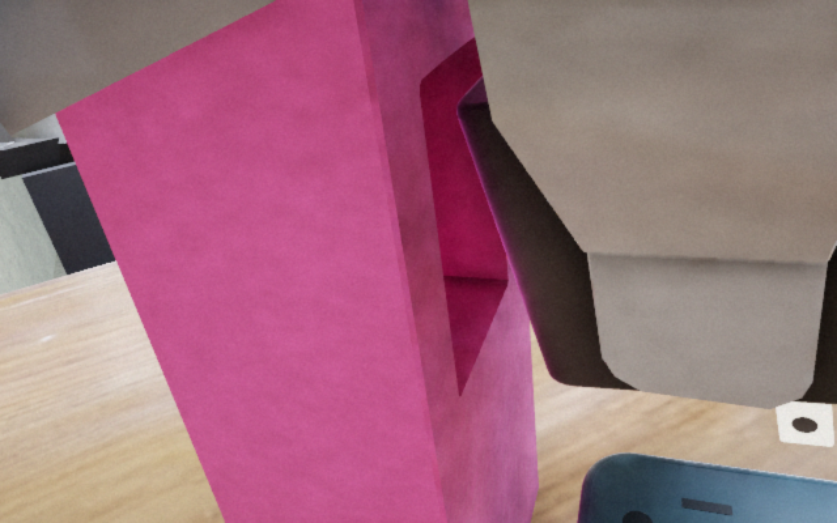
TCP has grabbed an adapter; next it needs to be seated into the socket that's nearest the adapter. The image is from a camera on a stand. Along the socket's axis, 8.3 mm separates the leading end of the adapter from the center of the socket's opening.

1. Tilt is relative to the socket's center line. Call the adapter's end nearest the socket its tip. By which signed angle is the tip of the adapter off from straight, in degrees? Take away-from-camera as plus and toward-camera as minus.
+13°
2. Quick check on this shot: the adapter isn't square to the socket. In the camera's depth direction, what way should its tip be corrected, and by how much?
Toward the camera, 13°
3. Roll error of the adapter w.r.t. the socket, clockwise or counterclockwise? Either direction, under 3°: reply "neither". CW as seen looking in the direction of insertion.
counterclockwise
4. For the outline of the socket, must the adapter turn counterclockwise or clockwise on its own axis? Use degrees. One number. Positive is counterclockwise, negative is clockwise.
-6
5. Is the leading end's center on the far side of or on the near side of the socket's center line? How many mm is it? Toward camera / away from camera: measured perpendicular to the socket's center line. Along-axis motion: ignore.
near side, 0.1 mm
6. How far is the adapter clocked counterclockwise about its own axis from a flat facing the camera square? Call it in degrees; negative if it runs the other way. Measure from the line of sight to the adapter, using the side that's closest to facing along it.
30
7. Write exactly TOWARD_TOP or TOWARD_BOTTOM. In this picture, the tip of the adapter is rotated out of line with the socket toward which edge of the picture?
TOWARD_BOTTOM
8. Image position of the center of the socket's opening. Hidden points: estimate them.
(475, 207)
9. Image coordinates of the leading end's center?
(530, 208)
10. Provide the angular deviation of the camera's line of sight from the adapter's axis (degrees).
67°
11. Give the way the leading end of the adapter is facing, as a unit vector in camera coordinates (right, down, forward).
[-0.83, 0.04, 0.56]
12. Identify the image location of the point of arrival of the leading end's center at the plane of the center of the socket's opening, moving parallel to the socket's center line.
(474, 206)
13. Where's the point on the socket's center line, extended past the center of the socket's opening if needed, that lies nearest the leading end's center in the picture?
(530, 209)
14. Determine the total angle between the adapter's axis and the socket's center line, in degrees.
14°
